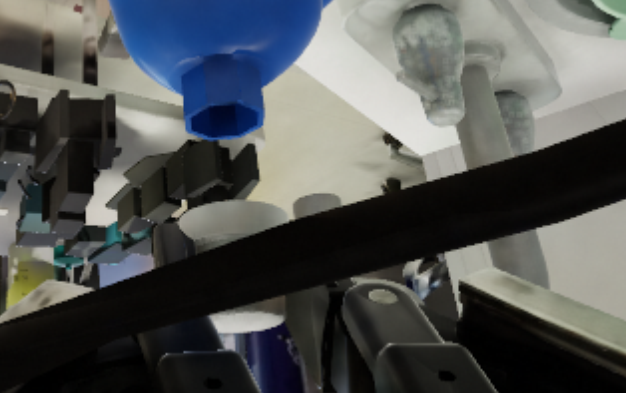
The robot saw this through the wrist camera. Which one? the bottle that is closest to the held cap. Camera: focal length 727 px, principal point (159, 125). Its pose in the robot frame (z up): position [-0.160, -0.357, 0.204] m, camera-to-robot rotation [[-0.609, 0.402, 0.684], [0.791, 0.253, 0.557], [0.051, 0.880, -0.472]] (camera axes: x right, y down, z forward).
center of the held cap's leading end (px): (233, 219)
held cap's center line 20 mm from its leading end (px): (240, 307)
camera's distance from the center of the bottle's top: 17.2 cm
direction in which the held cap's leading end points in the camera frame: [-0.04, -0.88, 0.47]
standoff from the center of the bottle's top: 22.3 mm
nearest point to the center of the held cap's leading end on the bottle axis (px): (234, 210)
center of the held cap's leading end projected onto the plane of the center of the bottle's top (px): (224, 132)
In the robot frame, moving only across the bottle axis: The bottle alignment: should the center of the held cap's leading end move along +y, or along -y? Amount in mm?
-y, 3.7 mm
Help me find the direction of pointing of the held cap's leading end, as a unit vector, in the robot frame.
[-0.01, 0.01, -1.00]
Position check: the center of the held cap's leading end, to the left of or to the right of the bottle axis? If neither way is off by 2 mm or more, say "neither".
neither
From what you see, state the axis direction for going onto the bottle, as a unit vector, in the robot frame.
[0.00, 0.00, -1.00]
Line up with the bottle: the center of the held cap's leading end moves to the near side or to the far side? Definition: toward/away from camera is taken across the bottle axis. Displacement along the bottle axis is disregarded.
near side
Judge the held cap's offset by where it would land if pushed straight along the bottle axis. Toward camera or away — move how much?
5.6 mm toward the camera.
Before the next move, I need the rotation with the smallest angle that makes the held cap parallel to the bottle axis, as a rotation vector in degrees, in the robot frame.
[0, -1, 0]
